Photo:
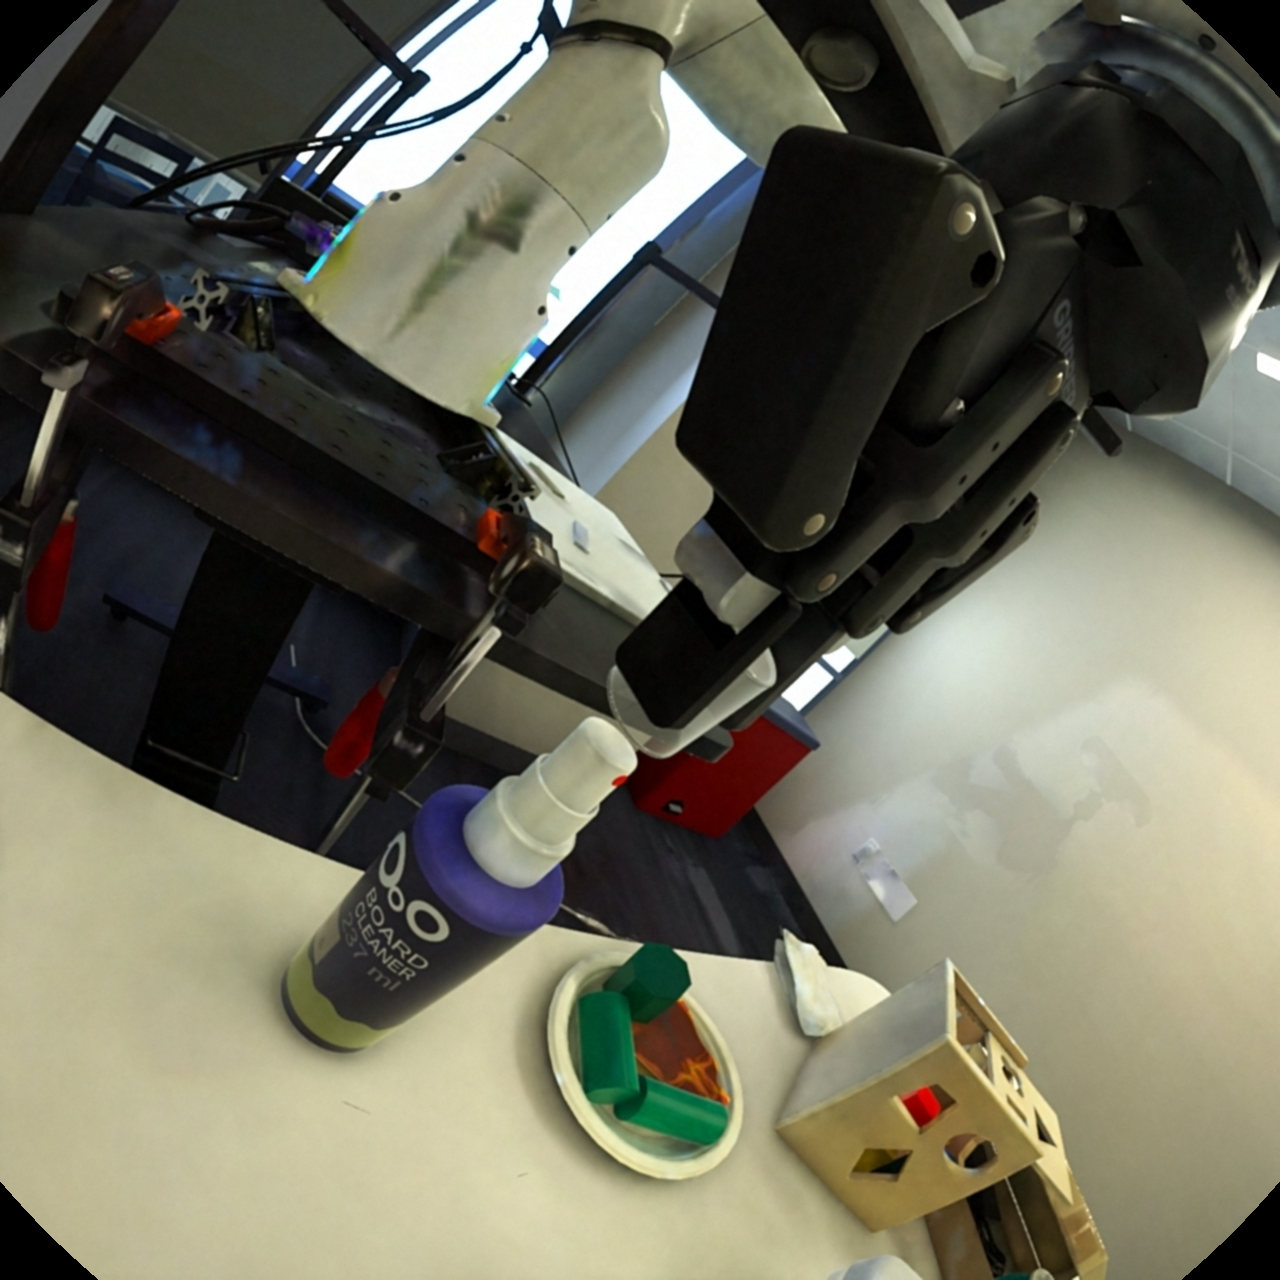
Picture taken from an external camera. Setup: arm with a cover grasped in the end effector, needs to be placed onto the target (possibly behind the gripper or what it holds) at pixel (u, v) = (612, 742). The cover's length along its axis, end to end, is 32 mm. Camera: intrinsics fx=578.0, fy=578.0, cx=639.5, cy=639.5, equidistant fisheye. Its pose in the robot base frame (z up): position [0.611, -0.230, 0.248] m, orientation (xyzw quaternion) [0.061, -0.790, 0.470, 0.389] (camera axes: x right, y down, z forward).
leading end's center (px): (645, 708)
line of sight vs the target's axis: 66°
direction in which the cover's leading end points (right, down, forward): [-0.73, 0.48, 0.49]
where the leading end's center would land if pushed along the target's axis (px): (609, 743)
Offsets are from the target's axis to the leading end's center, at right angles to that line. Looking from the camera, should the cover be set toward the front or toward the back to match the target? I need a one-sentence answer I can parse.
It should be set toward the back.
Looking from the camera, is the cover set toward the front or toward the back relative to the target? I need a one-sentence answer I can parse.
It is set toward the front.
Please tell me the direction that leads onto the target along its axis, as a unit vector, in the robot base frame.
[0.00, 0.00, -1.00]
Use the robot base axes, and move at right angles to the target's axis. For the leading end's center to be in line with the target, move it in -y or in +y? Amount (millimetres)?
-y, 1.2 mm
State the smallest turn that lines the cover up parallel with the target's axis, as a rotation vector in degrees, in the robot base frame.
[19, 0, 0]
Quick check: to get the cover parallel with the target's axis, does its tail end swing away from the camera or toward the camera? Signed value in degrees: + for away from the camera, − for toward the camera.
14
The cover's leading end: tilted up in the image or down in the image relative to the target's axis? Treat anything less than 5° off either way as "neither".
up
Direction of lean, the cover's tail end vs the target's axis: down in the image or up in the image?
down
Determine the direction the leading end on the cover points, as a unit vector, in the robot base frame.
[0.00, -0.32, -0.95]
